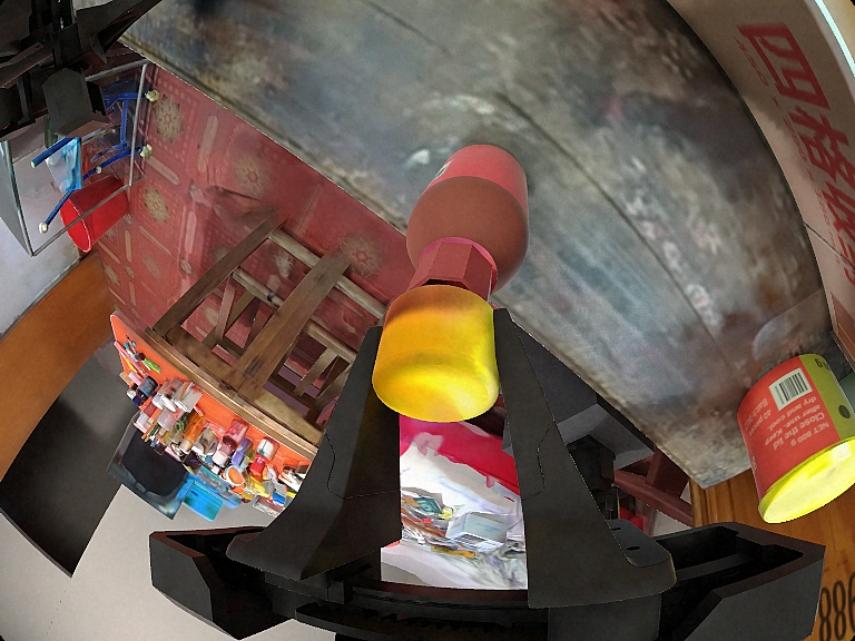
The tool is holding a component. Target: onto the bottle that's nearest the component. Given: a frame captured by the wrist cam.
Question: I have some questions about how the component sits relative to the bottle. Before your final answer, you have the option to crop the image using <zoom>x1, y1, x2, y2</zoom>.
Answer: <zoom>360, 230, 580, 450</zoom>
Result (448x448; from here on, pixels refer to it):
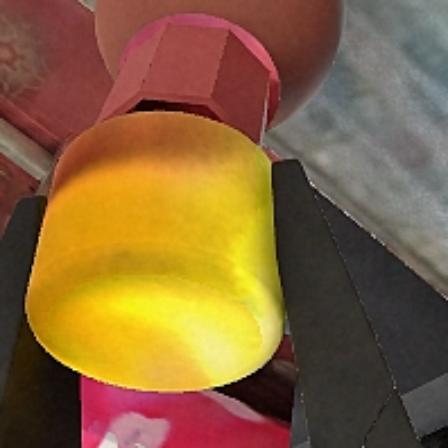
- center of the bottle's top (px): (174, 164)
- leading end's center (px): (167, 187)
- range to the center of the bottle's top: 12.1 cm
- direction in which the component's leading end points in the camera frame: [0.10, -0.73, 0.68]
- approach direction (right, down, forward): [0.22, -0.62, 0.75]
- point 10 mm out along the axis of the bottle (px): (162, 203)
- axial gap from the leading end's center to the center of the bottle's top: 9.0 mm
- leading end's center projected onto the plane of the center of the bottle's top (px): (178, 152)
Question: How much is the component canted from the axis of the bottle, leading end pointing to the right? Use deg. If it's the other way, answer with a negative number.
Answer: -9
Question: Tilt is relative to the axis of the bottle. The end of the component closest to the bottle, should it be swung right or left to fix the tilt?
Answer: It should be swung right.
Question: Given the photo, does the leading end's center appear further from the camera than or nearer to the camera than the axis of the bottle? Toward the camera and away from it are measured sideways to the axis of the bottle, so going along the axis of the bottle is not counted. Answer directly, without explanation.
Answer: nearer
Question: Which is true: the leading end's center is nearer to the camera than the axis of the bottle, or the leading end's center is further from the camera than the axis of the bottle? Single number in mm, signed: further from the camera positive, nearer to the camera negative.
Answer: -2.6
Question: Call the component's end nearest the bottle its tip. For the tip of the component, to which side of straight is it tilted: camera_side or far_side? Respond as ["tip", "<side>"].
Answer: ["tip", "camera_side"]
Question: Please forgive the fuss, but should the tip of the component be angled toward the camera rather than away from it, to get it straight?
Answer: No
